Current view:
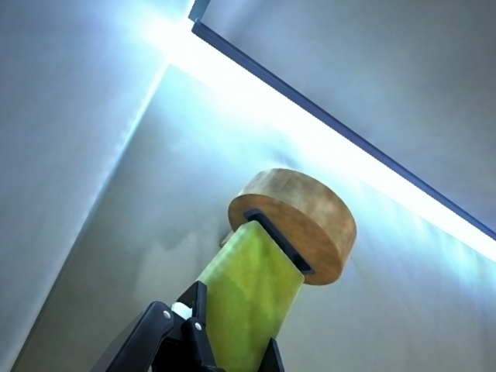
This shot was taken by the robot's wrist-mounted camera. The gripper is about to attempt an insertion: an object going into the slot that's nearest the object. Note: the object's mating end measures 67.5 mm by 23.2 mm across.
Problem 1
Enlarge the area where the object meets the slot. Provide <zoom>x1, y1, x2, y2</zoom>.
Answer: <zoom>140, 152, 360, 372</zoom>
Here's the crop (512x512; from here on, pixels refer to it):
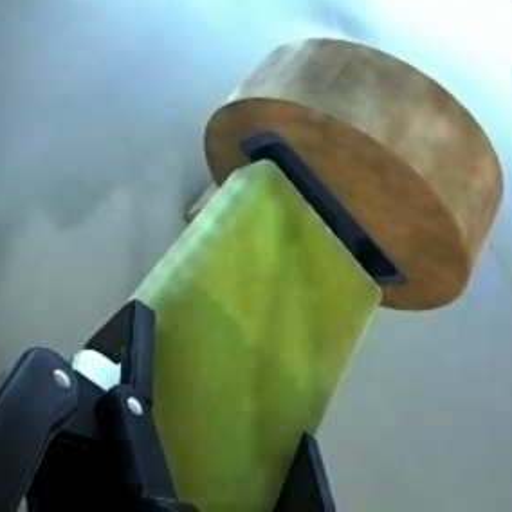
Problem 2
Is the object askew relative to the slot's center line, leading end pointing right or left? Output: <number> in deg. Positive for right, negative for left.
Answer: -1
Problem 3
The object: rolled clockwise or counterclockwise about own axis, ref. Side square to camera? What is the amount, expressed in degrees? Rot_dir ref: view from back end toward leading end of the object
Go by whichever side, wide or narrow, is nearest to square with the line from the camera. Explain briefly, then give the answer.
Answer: Across its leading end, its midline runs from x=253, y=161 to x=364, y=292
Square to the camera, that would run from x=236, y=178 to x=389, y=282
So it's rolled about 27° clockwise
=> clockwise, 27°
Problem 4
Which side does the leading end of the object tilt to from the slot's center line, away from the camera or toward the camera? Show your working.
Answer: If it were straight, the object would be seen about 63° from end-on
It's seen about 57° from end-on
Its back end leans 63 - 57 = 6° toward the camera, so its leading end points away from the camera
=> away
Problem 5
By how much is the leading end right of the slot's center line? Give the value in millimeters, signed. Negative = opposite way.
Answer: -0.4
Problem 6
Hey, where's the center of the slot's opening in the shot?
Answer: x=322, y=213
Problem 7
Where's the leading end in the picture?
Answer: x=310, y=228
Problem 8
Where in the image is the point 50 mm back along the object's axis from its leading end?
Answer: x=237, y=344
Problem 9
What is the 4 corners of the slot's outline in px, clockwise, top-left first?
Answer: x=244, y=152, x=281, y=139, x=402, y=275, x=357, y=277
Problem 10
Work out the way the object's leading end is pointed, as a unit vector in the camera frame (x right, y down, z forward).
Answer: [0.52, -0.55, 0.65]
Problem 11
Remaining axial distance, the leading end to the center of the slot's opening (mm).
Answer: 8.0 mm
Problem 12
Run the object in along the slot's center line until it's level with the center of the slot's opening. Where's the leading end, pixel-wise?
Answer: x=321, y=212
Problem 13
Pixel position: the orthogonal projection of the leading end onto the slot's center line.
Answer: x=311, y=229
